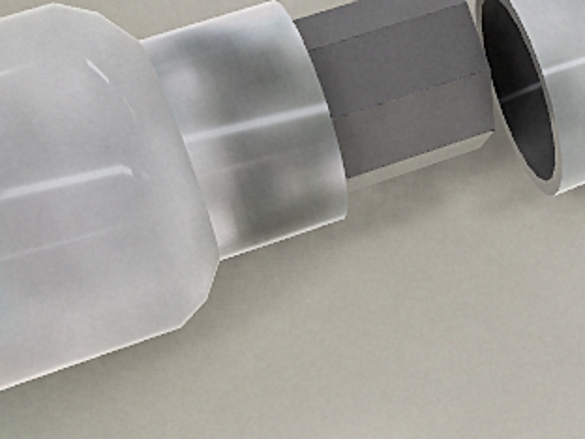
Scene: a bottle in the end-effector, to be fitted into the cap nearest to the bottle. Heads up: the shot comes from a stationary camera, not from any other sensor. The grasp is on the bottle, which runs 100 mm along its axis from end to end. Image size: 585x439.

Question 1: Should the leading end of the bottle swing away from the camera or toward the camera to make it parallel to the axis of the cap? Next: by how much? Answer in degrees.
6° toward
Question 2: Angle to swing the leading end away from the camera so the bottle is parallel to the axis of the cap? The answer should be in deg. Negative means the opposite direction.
-6
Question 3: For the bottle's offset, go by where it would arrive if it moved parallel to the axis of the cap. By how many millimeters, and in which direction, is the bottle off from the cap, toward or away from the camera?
7.5 mm away from the camera
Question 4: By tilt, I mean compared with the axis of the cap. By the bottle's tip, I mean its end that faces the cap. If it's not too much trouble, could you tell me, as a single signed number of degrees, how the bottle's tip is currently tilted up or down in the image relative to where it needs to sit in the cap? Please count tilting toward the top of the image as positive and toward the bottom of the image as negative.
-3°
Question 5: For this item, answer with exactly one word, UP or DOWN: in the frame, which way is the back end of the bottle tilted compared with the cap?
UP
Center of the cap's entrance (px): (517, 91)
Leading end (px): (461, 64)
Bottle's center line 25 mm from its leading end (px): (266, 127)
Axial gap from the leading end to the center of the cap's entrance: 3.7 mm
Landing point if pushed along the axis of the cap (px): (488, 53)
